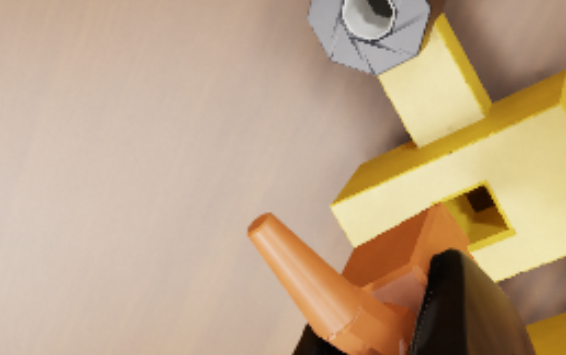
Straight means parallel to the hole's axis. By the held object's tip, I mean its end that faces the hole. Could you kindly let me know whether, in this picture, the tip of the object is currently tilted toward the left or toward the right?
The tip is tilted toward the left.
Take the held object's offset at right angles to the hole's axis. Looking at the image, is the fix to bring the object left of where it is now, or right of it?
The fix is to bring it right.
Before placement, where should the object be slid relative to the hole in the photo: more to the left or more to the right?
It should be slid more to the right.
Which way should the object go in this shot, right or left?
It should go right.
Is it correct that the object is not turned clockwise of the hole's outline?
Yes
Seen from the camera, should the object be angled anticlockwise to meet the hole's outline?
No
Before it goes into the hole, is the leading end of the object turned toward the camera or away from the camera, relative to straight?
toward
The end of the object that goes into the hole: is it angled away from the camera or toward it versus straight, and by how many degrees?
Toward the camera, 2°
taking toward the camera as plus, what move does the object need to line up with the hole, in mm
-2.6 mm
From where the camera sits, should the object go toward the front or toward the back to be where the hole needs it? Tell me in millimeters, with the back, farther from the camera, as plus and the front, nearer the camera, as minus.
+2.6 mm
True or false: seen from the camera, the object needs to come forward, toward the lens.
False
